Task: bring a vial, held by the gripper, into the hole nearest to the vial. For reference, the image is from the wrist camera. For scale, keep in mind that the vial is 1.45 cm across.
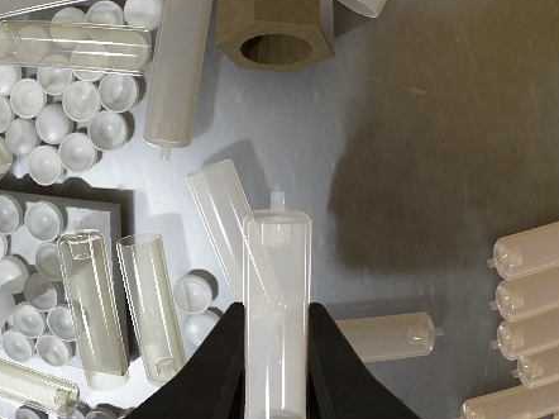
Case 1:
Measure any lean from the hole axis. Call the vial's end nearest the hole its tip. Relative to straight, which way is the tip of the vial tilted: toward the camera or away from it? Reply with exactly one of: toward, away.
toward
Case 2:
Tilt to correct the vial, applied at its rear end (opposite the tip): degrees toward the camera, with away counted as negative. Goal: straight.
14°
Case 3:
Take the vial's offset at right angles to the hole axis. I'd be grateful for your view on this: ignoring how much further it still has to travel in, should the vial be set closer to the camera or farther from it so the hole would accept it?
farther
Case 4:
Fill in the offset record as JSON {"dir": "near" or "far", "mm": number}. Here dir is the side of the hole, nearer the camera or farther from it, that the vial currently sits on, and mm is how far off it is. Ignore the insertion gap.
{"dir": "near", "mm": 3.1}
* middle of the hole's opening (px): (276, 50)
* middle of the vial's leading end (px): (277, 192)
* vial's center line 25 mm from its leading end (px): (276, 307)
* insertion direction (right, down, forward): [0.01, -0.98, 0.20]
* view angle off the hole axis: 64°
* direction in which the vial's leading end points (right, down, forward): [0.01, -1.00, -0.04]
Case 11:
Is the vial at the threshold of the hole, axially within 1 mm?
no
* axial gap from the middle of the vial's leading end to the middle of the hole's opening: 33.8 mm
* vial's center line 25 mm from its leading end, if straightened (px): (277, 313)
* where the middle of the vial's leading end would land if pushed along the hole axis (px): (278, 44)
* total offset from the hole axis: 3.1 mm
